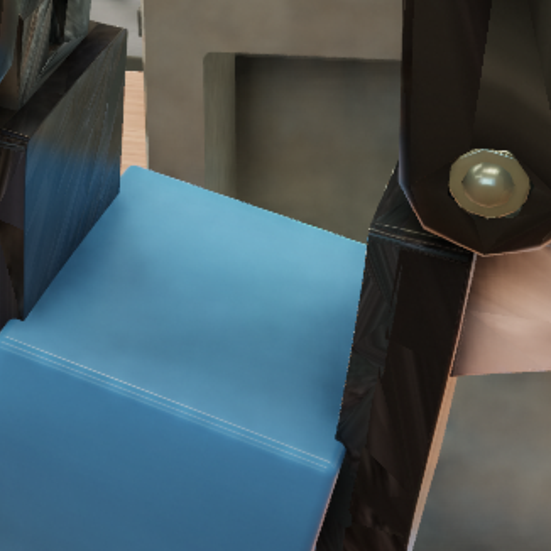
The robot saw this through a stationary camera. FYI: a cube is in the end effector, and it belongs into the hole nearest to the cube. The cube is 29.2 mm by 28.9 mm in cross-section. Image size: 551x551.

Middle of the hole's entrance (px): (341, 193)
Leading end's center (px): (242, 325)
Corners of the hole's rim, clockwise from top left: (202, 50), (495, 64), (478, 332), (207, 306)
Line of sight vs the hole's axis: 24°
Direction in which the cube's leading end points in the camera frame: [0.38, -0.49, 0.79]
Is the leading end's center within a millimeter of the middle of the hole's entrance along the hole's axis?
No
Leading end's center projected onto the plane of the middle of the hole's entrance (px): (303, 191)
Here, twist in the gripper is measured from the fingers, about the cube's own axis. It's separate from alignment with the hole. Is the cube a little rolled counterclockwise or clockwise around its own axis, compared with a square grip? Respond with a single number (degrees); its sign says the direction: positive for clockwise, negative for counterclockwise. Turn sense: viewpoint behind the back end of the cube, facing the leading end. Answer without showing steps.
6
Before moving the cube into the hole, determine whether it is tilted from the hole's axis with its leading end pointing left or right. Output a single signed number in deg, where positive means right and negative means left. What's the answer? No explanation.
3
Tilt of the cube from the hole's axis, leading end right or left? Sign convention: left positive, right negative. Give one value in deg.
-3
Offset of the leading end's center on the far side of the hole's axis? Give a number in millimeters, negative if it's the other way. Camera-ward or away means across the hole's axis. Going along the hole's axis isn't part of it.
1.7
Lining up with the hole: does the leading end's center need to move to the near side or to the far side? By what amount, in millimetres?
Near side, 1.7 mm
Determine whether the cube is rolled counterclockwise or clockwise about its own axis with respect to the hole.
Clockwise
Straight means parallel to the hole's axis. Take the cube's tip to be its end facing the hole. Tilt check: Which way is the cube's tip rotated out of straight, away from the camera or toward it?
The tip is rotated 10° toward the camera.
